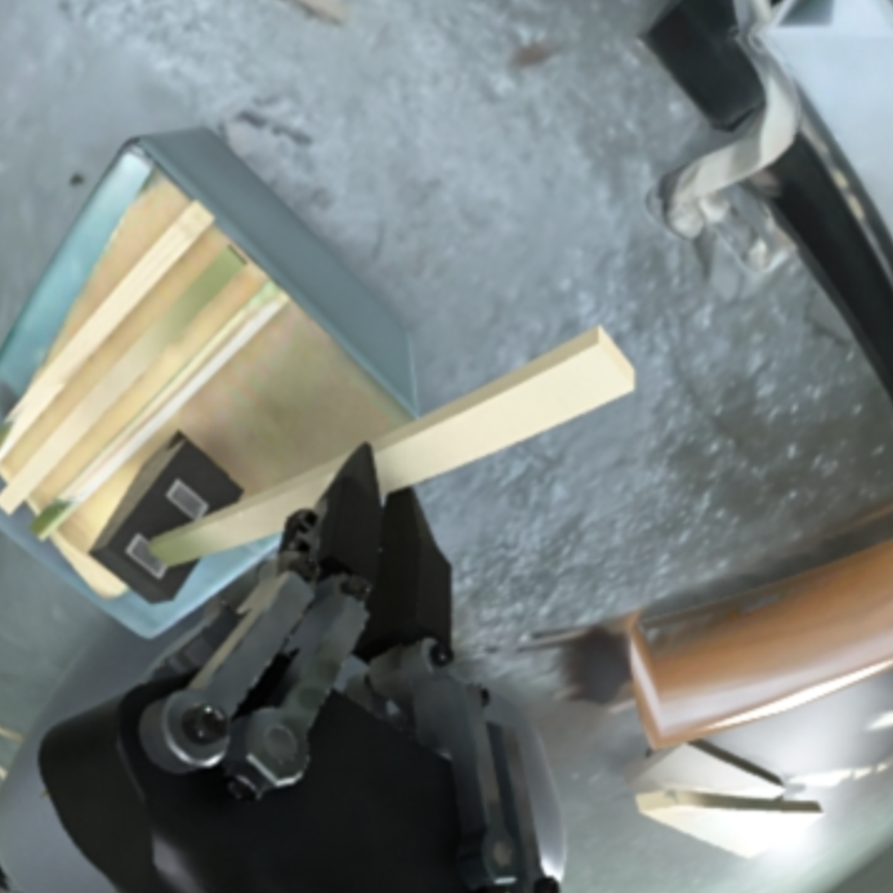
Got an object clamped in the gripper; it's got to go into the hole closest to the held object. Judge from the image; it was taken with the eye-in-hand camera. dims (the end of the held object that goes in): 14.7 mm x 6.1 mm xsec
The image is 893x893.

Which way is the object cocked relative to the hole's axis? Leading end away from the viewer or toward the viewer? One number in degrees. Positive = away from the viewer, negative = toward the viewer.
0
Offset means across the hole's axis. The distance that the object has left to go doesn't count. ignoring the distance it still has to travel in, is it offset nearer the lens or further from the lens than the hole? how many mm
further from the lens, 5 mm
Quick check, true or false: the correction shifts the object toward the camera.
True
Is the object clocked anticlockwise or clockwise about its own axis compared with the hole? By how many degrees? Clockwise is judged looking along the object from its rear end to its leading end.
1° anticlockwise
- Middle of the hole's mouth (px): (148, 556)
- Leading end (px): (160, 553)
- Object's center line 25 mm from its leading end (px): (181, 545)
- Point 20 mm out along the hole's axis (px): (164, 550)
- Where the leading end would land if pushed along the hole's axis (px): (157, 554)
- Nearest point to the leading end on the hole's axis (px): (151, 555)
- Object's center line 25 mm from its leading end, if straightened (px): (181, 545)
